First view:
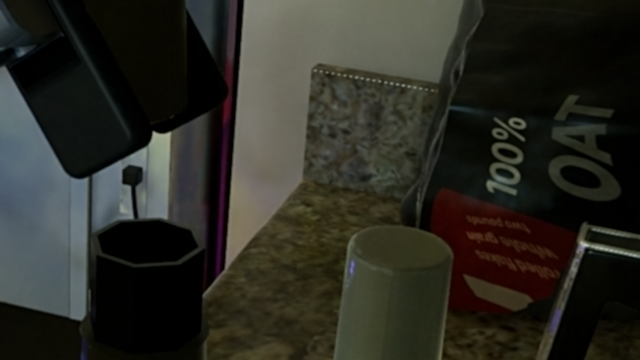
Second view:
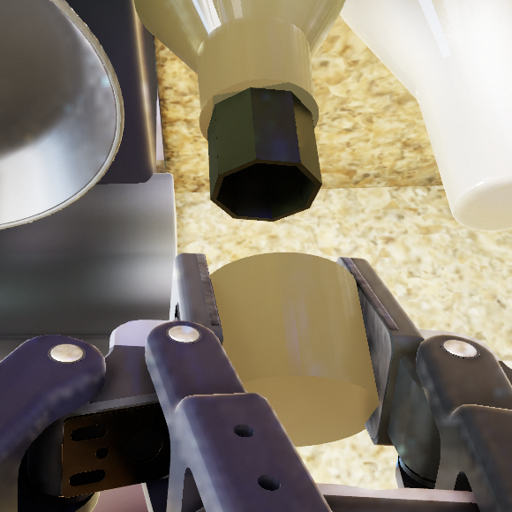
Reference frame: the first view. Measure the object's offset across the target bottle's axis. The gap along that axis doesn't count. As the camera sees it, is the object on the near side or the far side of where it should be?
the far side

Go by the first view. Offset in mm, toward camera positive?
-3.0 mm

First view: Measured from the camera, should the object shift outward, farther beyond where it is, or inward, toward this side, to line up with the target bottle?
Inward

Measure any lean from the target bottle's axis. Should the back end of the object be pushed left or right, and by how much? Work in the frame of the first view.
Right, 3°

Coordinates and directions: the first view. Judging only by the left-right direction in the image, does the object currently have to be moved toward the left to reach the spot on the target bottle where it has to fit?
No

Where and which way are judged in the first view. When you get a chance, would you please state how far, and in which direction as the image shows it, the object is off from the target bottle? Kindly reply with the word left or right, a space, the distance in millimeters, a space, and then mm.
left 7.9 mm

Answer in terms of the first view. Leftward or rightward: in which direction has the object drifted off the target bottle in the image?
Leftward

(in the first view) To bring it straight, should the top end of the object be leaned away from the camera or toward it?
Lean it 2 degrees toward the camera.
